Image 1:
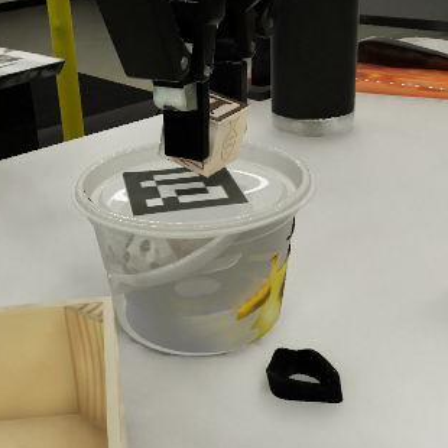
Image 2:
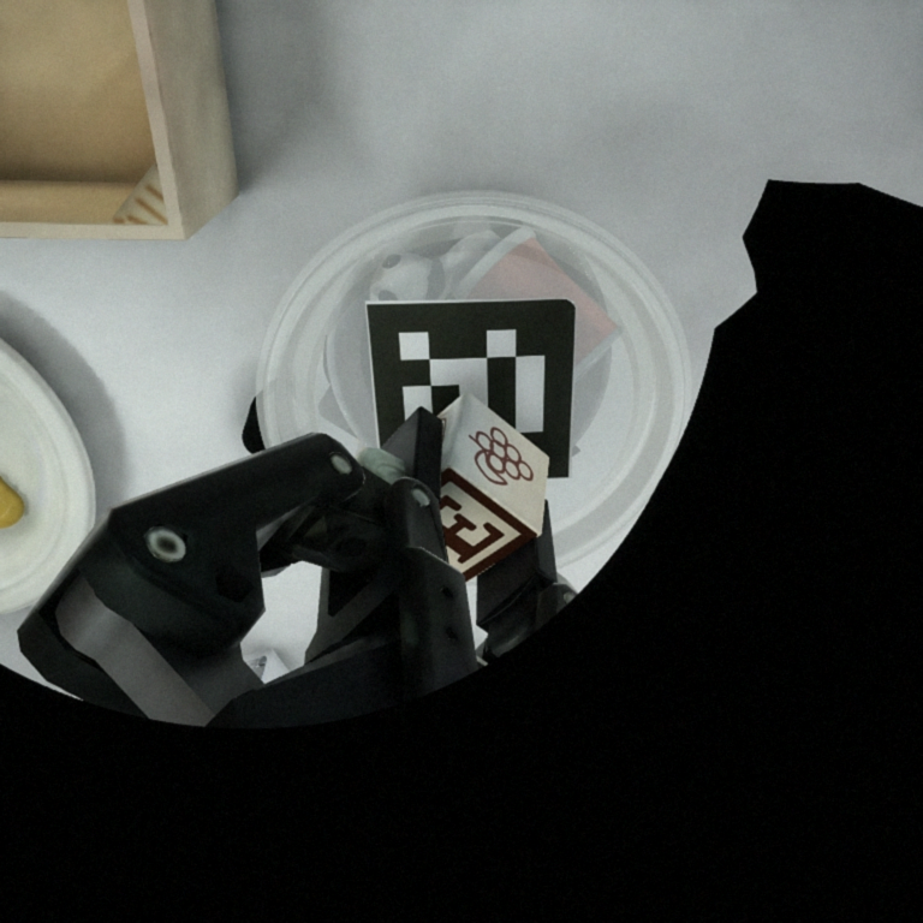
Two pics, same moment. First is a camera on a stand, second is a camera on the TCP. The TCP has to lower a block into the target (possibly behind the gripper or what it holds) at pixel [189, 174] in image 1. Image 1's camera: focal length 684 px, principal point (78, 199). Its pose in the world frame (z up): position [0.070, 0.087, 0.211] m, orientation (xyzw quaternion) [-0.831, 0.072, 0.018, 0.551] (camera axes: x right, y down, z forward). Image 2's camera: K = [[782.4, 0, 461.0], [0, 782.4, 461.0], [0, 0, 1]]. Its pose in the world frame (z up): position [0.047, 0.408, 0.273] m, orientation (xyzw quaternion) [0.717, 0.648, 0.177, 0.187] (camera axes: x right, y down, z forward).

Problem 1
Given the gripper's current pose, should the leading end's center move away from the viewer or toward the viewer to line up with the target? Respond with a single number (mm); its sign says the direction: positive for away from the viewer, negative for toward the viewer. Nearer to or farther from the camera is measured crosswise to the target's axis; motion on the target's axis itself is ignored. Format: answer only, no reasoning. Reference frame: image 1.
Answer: 0
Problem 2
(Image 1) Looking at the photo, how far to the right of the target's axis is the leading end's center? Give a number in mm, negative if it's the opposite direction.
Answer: +5
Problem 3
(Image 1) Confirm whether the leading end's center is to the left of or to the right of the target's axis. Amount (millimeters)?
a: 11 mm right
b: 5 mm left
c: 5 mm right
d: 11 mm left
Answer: c
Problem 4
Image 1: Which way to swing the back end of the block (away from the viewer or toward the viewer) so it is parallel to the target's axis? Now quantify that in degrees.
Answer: 8° away
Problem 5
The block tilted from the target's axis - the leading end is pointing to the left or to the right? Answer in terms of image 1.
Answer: left
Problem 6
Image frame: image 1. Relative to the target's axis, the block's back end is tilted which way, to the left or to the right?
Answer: right
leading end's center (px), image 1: (198, 157)
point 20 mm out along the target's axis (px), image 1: (187, 136)
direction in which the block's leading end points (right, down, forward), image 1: [-0.08, 0.84, 0.53]
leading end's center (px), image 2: (472, 452)
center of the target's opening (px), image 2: (474, 422)
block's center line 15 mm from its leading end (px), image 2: (464, 490)
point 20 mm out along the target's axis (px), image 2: (476, 458)
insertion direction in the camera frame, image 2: [-0.01, -0.50, 0.87]
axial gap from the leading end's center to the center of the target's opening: 9 mm
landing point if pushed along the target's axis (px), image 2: (471, 436)
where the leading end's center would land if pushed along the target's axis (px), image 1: (198, 174)
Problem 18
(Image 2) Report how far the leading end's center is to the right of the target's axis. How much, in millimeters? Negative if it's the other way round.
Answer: -1
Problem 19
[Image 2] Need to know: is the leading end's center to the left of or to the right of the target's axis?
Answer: left
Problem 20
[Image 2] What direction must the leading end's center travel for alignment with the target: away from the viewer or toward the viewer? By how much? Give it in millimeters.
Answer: 4 mm toward
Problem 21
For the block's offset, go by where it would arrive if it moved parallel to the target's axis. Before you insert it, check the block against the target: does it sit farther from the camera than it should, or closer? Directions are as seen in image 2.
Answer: Farther
